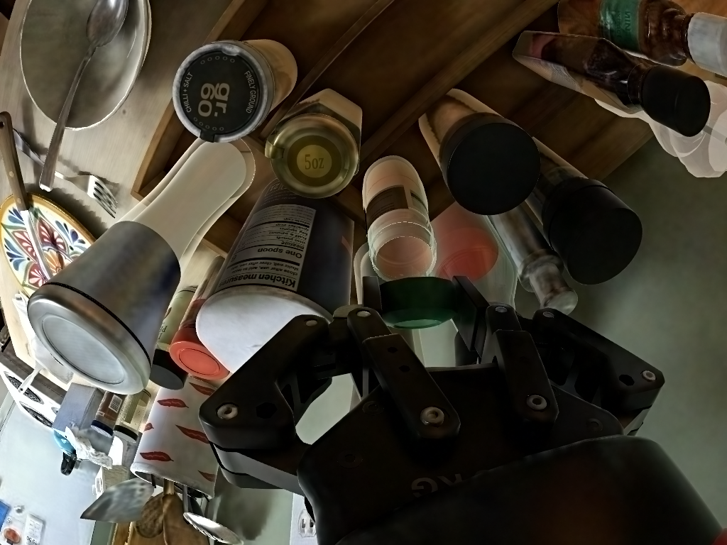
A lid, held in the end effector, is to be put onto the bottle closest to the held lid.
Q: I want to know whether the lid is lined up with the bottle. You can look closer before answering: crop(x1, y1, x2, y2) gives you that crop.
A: crop(320, 220, 490, 390)
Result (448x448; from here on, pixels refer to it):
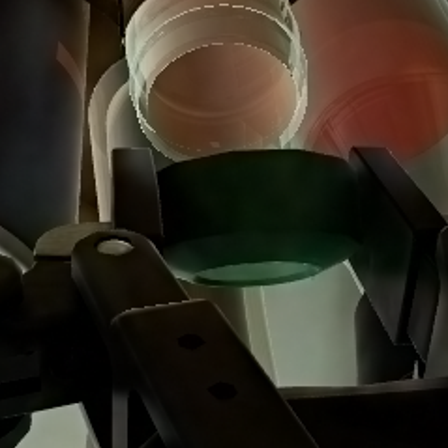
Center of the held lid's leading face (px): [248, 183]
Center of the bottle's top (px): [222, 108]
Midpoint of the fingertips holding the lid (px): [246, 193]
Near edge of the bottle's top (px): [211, 36]
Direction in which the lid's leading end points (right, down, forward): [-0.03, -0.94, 0.34]
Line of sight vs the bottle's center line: 39 degrees
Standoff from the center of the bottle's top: 19.3 mm
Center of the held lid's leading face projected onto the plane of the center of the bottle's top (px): [238, 118]
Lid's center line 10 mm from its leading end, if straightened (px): [254, 221]

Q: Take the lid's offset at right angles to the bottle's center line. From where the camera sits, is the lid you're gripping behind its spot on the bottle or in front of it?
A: Behind

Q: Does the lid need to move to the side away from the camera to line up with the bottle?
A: No

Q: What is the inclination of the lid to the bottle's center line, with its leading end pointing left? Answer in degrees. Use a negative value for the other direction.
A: -4

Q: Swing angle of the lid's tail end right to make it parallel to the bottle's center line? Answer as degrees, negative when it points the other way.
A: 4

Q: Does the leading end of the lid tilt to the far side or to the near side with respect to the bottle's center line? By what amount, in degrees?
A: 30 degrees to the near side

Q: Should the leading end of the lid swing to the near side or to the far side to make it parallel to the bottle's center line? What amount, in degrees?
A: 30 degrees to the far side
